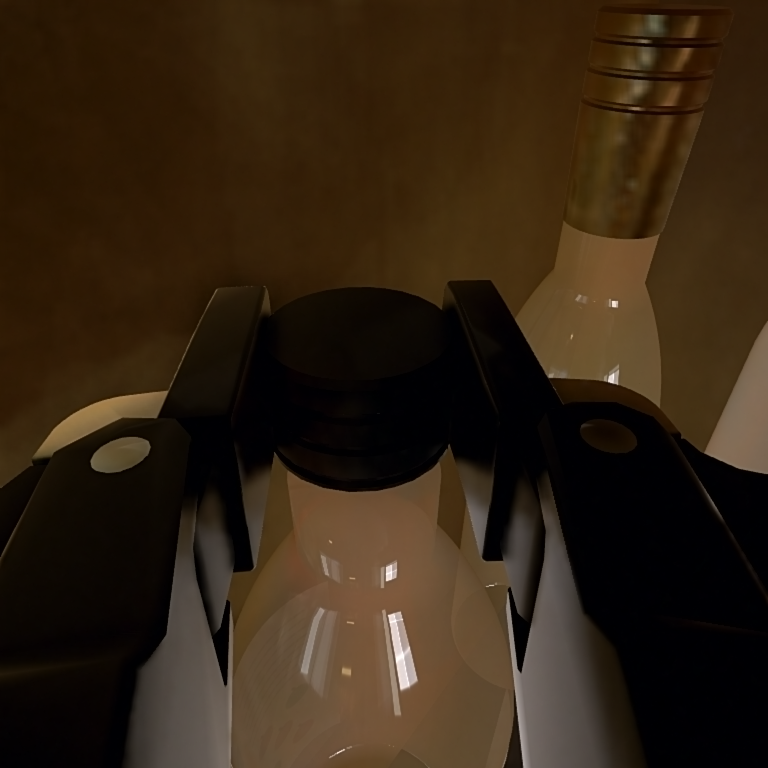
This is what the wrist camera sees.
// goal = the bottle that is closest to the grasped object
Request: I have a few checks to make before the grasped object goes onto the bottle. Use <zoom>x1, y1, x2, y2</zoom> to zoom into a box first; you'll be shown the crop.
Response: <zoom>240, 260, 560, 580</zoom>
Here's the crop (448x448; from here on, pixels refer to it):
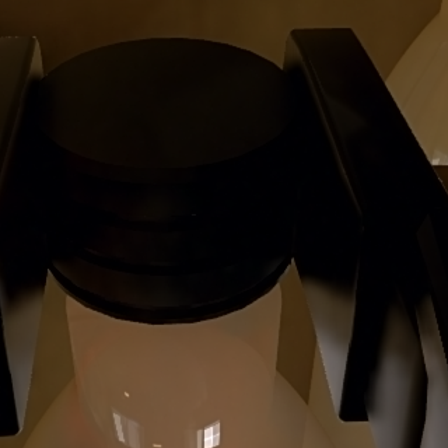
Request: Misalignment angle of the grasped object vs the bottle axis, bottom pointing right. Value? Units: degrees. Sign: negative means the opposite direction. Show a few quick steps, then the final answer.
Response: Bottom at [169, 235]
10 mm back along its center line: [167, 164]
If it were straight, that would be at [168, 165]
The difference has a component of 0.5 px left
At about 9.04 px/mm, that's 0.5 / 9.04 = 0.1 mm
Its rear end leans asin(0.1 / 10) = 1° that way, so its bottom points right
Answer: 1
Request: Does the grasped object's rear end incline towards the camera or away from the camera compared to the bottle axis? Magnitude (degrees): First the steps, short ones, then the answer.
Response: If it were straight, the grasped object would be seen about 50° from end-on
It's seen about 51° from end-on
Its rear end leans 51 - 50 = 1° away from the camera, so its bottom points towards the camera
Answer: Away, 1 degree
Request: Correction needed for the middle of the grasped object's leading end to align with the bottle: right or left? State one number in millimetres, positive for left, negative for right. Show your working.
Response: Bottom at [169, 235], bottle at [174, 293]
Gap along the axis ≈ 4.9 mm
Pushed straight on, it lands at [170, 265]
Its miss has a component of 2.9 px left
Scale that way ≈ 8.4 px/mm
Offset = 2.9 / 8.4 = 0.3 mm
Answer: -0.3
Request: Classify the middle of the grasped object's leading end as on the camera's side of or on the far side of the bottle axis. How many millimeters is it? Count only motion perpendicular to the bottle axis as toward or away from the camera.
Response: Far side, 4.8 mm
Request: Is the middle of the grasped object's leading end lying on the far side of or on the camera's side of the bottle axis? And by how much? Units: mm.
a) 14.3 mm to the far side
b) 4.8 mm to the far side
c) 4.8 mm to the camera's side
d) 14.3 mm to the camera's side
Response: b
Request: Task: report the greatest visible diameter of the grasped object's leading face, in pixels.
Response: 254 px
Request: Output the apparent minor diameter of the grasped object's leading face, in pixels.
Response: 161 px
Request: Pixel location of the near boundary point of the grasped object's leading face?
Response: [171, 326]
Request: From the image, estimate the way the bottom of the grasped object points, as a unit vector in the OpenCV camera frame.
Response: [0.00, 0.82, 0.57]
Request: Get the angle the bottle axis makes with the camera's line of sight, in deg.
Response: 45 degrees
